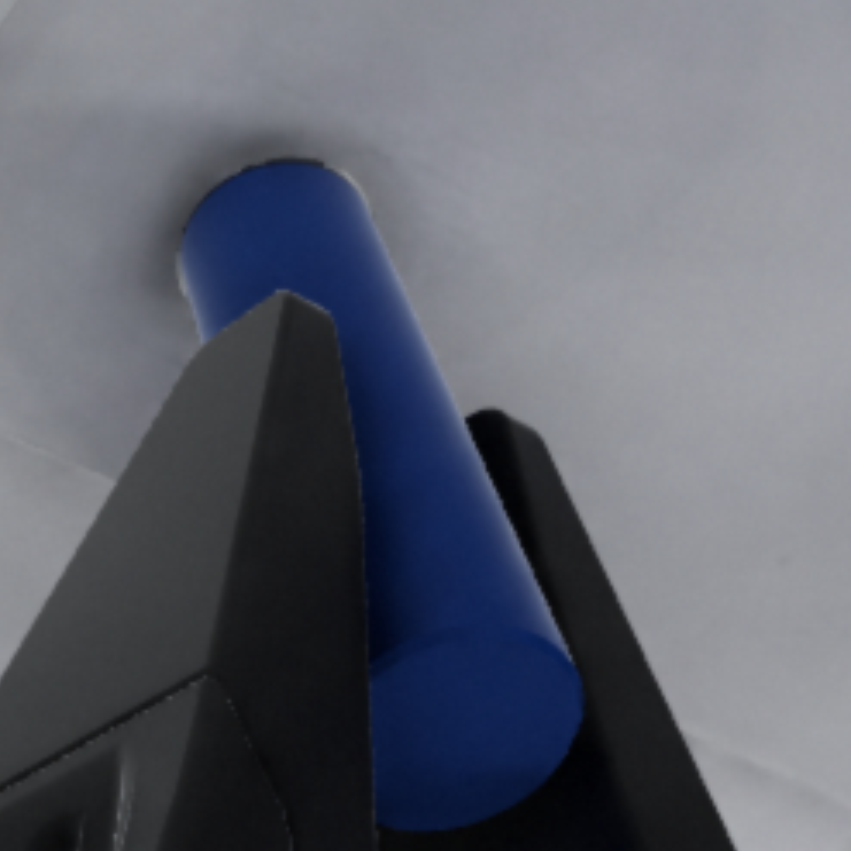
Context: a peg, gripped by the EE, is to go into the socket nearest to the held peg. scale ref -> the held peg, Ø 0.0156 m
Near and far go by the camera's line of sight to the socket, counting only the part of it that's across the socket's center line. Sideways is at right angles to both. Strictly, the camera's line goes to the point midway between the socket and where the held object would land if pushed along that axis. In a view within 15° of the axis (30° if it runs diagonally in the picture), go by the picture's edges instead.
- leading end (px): [275, 241]
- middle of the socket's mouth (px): [278, 251]
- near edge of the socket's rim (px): [234, 174]
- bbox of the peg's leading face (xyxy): [179, 156, 370, 322]
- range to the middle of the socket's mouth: 15.7 cm
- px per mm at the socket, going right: 12.2
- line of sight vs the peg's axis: 36°
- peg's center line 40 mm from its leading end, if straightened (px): [462, 570]
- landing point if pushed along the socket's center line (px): [264, 221]
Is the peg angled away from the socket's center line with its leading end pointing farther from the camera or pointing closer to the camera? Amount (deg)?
closer, 2°
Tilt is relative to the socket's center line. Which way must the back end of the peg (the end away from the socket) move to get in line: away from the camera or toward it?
Toward it
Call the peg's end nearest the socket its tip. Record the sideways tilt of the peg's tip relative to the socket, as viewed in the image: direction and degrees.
Right, 6°
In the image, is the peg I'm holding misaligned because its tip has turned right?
Yes
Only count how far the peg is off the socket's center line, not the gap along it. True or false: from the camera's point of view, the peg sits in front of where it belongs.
True
